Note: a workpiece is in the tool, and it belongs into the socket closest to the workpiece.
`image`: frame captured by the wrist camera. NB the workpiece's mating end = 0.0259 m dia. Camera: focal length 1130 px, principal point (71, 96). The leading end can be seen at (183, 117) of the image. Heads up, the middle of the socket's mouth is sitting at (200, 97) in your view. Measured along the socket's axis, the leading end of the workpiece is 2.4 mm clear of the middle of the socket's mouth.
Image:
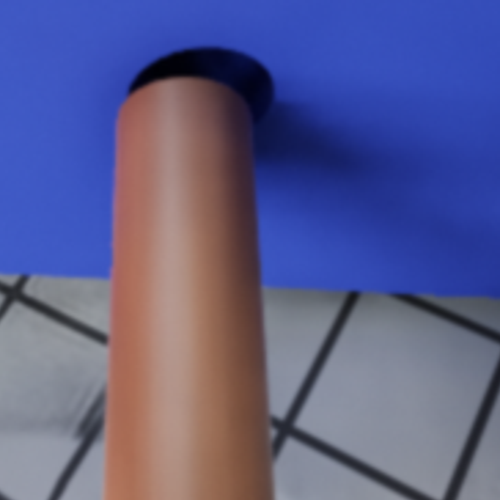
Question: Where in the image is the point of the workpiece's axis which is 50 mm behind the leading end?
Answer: (187, 350)
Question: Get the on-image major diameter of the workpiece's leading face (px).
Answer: 134 px
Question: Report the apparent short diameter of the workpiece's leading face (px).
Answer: 85 px
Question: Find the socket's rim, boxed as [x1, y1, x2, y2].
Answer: [127, 47, 274, 143]
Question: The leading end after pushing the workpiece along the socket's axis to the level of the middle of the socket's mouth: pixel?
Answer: (182, 108)
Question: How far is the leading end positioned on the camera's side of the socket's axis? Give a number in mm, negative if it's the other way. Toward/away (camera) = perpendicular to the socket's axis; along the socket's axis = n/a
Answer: -2
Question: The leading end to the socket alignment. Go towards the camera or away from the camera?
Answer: Towards
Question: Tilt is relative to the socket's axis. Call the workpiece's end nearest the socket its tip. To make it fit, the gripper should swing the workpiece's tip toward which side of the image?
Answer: Left
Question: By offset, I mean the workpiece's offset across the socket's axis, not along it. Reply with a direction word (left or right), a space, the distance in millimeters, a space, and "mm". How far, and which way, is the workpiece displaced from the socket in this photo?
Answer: left 4 mm
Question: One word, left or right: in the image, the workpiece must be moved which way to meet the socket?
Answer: right
